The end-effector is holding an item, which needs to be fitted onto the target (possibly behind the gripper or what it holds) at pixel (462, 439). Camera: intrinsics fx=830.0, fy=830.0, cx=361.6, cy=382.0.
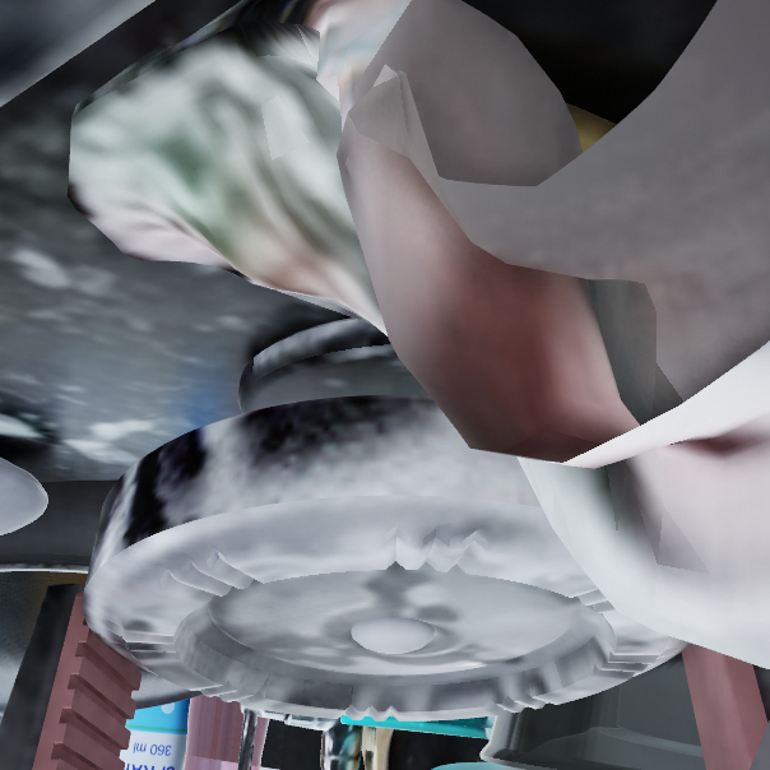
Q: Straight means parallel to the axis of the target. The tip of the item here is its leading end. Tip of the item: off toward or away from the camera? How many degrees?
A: Away, 14°

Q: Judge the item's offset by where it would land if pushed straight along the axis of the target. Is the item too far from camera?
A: No

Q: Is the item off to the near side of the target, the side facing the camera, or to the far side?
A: near

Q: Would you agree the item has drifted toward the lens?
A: Yes

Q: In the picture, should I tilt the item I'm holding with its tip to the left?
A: No

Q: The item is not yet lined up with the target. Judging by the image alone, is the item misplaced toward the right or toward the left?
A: Toward the left
